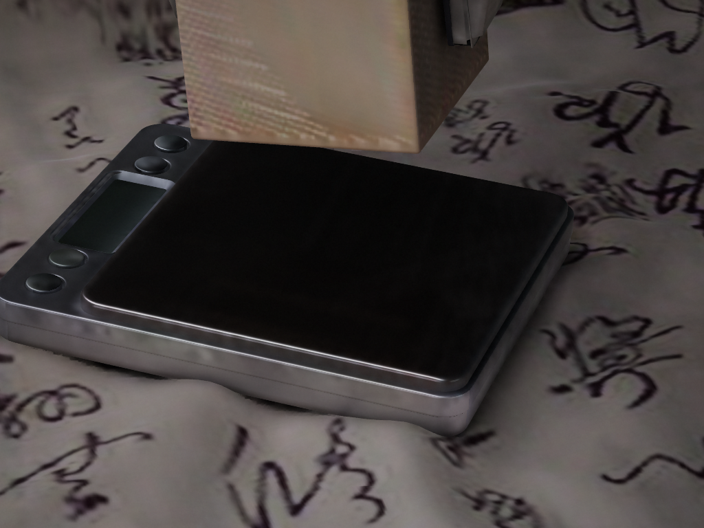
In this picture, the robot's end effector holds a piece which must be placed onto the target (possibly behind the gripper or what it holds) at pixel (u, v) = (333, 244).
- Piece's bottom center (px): (343, 99)
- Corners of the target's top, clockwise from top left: (223, 125), (574, 196), (461, 383), (72, 296)
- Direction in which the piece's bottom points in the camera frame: [0.08, 0.89, 0.44]
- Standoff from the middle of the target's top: 38 mm
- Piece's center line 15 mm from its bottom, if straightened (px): (346, 46)
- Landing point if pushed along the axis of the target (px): (336, 230)
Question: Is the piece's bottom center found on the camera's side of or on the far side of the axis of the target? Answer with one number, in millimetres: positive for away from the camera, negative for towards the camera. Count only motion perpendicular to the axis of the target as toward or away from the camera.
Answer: 7
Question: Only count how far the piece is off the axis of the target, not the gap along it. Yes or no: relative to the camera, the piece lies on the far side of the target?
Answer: Yes
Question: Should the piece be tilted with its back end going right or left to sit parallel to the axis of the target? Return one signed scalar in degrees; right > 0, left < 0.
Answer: 7
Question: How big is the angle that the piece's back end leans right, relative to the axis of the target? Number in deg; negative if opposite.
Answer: -7
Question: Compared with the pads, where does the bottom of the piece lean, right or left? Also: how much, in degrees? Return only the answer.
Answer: 0°
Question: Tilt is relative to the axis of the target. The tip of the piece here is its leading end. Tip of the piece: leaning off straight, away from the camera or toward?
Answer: Toward
